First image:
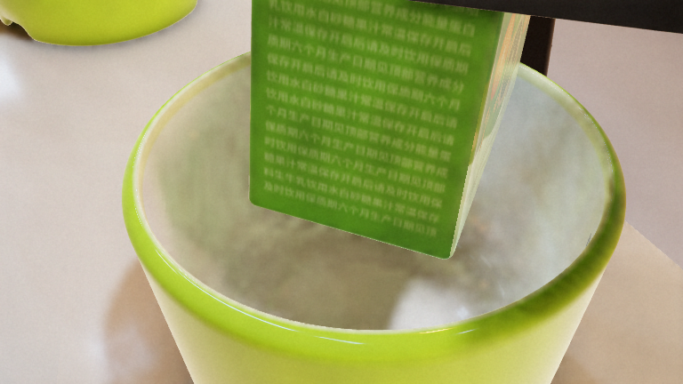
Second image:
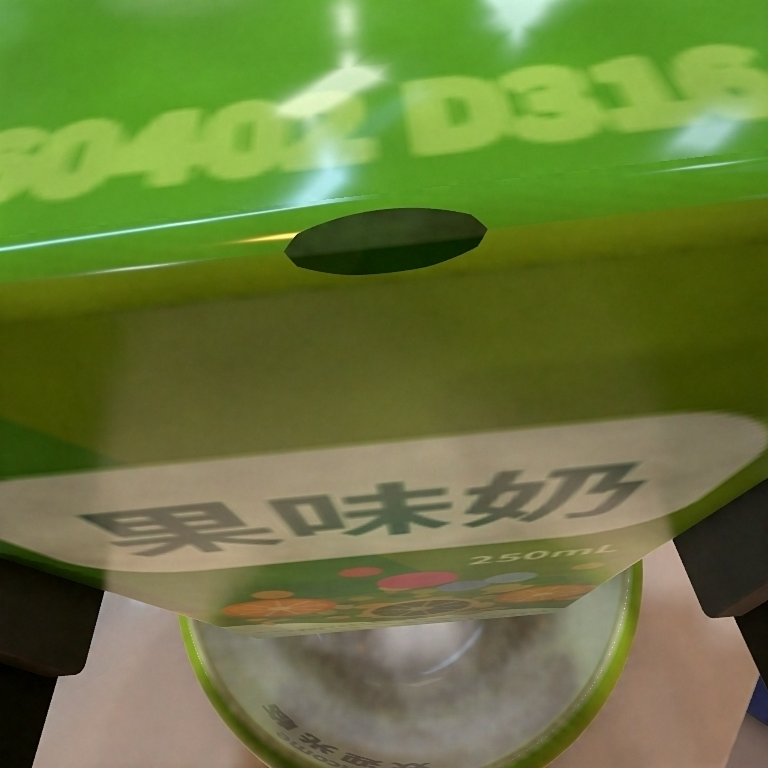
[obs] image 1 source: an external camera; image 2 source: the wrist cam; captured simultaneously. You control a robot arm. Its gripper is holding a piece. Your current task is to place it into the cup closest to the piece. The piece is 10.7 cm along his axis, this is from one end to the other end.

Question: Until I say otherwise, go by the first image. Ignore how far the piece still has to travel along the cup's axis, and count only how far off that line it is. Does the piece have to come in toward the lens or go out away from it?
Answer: out
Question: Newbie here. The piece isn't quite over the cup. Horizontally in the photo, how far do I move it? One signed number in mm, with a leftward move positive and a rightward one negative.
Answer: +4 mm
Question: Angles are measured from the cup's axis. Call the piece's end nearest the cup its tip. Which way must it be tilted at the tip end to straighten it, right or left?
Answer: right
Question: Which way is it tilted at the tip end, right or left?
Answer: left
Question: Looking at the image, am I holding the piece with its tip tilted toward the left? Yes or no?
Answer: Yes
